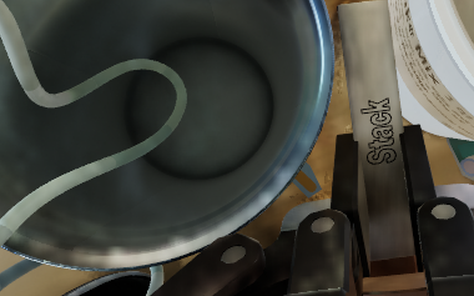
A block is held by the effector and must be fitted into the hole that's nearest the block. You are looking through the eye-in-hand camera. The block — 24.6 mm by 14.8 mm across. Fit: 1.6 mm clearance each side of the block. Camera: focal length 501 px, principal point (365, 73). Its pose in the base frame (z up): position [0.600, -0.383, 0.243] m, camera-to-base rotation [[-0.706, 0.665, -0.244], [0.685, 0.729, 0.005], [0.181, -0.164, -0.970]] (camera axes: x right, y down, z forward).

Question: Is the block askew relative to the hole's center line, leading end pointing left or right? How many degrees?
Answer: right, 2°
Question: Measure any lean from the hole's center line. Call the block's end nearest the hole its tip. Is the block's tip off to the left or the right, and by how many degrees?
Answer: The right, 2°
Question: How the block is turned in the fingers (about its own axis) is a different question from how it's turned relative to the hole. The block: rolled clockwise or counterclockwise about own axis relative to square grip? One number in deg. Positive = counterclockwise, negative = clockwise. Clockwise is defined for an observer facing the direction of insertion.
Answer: 5
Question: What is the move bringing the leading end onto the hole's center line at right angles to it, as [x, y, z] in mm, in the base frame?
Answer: [-0.1, 0.1, 0.2]
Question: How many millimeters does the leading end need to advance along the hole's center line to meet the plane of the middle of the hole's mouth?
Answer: 6.2 mm
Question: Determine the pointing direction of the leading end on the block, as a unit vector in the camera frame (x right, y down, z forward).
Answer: [0.12, 0.99, 0.03]
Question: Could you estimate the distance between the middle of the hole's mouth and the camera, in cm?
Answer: 16.8 cm
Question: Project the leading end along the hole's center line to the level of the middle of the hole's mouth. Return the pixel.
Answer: (392, 264)
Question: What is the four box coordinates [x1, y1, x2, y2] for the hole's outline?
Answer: [361, 252, 429, 277]
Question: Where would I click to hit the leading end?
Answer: (390, 243)
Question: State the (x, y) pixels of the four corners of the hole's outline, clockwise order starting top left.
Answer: (361, 257), (413, 252), (429, 271), (367, 277)
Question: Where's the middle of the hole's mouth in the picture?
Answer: (392, 264)
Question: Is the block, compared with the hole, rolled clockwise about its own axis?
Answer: yes
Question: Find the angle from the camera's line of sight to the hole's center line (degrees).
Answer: 78°
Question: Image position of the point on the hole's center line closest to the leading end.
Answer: (390, 243)
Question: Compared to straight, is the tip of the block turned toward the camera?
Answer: No
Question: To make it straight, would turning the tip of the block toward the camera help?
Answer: Yes
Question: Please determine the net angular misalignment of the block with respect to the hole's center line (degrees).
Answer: 11°
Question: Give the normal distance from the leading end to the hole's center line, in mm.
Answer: 0.2 mm
